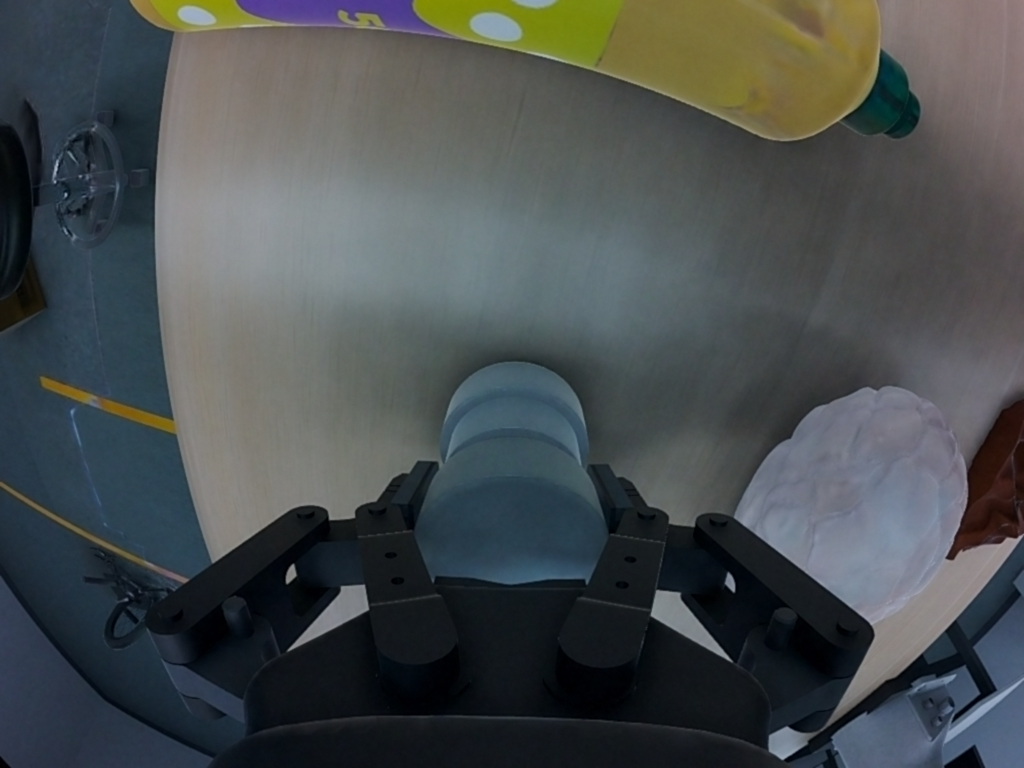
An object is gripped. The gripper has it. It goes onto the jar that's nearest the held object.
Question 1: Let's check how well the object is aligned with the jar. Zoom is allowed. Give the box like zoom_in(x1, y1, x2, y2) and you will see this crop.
zoom_in(390, 350, 670, 630)
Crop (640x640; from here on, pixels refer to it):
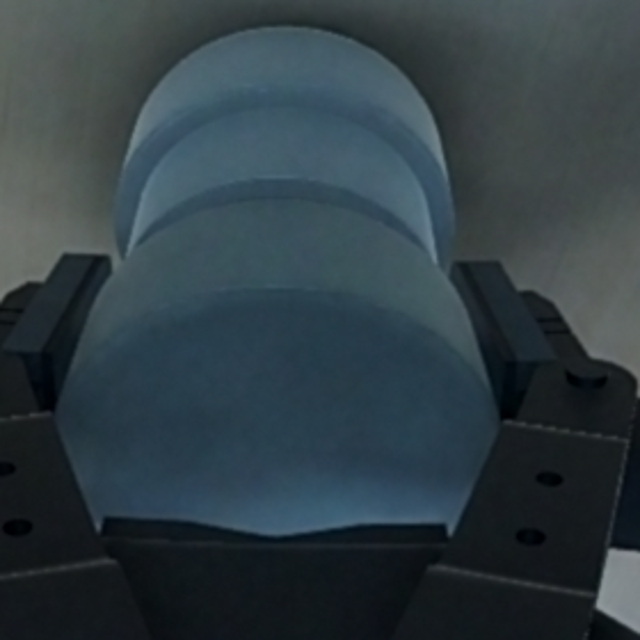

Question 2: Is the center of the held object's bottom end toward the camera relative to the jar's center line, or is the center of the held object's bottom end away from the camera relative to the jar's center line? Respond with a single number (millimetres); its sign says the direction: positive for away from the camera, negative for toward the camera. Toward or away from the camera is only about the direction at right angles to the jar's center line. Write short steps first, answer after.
Leading end at (278, 380), jar at (280, 314)
Gap along the axis ≈ 6.8 mm
Pushed straight on, it lands at (279, 347)
Its miss has a component of 33.2 px away from the camera
Scale that way ≈ 5.51 px/mm
Offset = 33.2 / 5.51 = 6.0 mm
So: 6.0

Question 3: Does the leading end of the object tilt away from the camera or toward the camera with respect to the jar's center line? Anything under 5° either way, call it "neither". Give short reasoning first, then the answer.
If it were straight, the object would be seen about 43° from end-on
It's seen about 33° from end-on
Its back end leans 43 - 33 = 10° toward the camera, so its leading end points away from the camera
So: away
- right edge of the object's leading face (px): (475, 383)
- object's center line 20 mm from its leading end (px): (276, 472)
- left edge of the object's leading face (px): (80, 370)
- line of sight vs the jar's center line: 39°
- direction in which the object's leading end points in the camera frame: [0.01, -0.29, 0.96]
